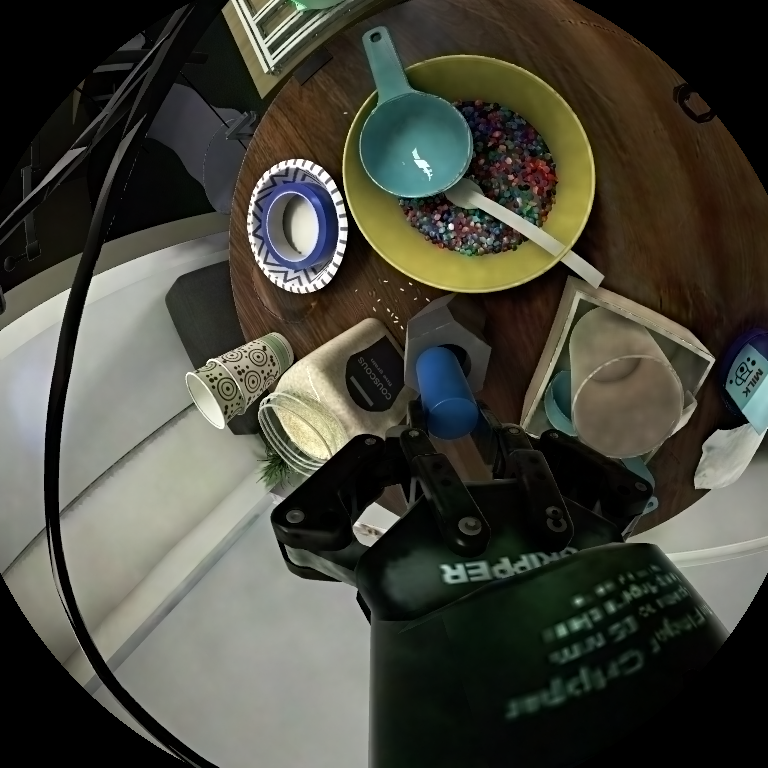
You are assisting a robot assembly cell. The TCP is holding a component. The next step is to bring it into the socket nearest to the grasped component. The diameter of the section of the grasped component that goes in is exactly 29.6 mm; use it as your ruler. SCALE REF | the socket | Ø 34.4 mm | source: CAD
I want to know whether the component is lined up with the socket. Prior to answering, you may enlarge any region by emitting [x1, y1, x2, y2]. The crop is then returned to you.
[370, 300, 510, 440]
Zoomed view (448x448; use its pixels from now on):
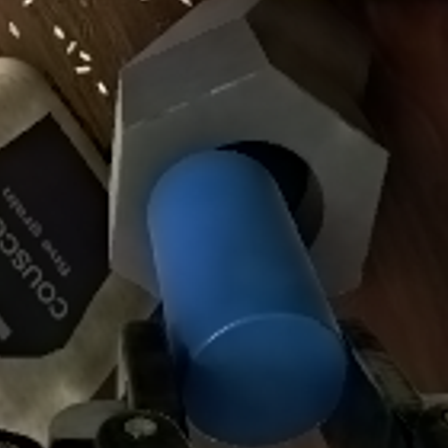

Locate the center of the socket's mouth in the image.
[248, 213]

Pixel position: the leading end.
[214, 209]

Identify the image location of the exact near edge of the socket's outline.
[230, 143]

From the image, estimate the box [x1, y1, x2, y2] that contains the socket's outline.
[171, 140, 324, 280]

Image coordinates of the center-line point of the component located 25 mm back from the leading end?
[233, 272]

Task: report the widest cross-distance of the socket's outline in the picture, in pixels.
155

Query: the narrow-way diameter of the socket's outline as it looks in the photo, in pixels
137

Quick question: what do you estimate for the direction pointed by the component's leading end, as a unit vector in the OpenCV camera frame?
[0.00, -0.54, 0.84]

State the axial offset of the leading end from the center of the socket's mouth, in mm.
1.9

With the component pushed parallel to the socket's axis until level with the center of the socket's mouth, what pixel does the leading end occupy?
[213, 205]

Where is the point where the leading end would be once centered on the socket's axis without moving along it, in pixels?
[249, 216]

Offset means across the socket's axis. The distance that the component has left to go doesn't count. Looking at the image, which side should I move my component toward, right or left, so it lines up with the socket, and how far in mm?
Right, 7.2 mm

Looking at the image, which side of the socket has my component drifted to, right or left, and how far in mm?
Left, 7.2 mm

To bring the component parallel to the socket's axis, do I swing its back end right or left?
left

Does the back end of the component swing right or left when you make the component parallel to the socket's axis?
left

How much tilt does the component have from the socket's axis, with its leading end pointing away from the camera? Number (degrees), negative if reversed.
-4

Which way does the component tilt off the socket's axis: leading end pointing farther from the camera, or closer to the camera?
closer

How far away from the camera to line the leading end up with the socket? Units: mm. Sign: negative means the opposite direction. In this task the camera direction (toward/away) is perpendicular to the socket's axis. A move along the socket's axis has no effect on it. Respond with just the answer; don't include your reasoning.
+3.9
